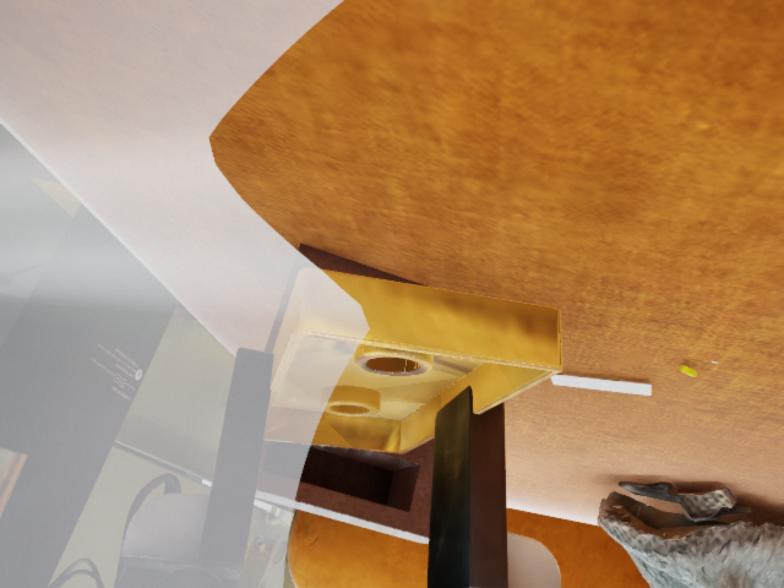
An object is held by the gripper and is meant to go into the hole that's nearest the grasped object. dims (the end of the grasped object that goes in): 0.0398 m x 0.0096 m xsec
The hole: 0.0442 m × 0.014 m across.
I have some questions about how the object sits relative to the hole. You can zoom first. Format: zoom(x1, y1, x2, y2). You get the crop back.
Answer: zoom(110, 198, 500, 588)
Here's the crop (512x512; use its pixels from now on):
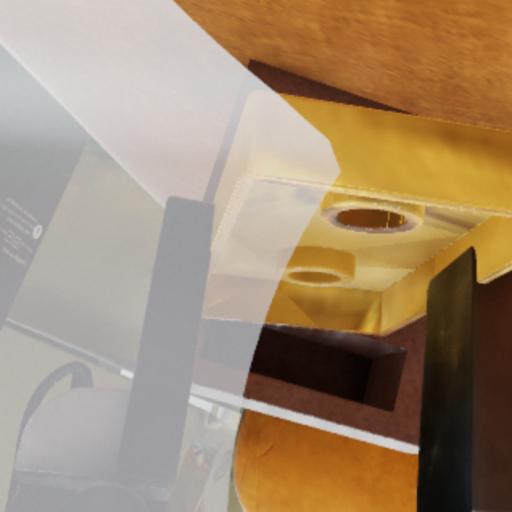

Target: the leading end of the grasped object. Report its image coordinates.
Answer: (289, 302)

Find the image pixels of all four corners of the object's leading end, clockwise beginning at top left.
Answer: (191, 266), (388, 288), (385, 336), (184, 316)

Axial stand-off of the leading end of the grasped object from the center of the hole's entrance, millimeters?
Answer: Unclear from nearly end-on: roughly 14 to 35 mm. A look from the side would settle it.

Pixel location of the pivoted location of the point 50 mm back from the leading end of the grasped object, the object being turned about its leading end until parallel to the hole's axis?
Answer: (348, 257)

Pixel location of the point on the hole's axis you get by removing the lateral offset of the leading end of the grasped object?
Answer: (327, 344)

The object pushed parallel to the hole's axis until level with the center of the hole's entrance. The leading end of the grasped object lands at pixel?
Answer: (272, 315)

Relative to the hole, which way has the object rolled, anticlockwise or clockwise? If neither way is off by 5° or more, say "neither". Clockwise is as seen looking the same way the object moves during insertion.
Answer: anticlockwise

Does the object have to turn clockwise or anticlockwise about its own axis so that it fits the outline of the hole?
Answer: clockwise

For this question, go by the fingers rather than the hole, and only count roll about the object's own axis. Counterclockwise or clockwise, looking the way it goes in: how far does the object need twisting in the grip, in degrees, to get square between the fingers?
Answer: clockwise, 2 degrees

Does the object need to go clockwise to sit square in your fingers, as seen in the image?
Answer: Yes

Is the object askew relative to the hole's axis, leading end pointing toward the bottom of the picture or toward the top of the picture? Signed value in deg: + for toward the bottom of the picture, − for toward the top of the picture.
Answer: 3

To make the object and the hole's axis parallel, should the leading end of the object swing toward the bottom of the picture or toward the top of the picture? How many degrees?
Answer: up, 3°

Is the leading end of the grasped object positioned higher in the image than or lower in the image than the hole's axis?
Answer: higher

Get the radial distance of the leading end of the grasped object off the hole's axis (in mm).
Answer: 11.1 mm
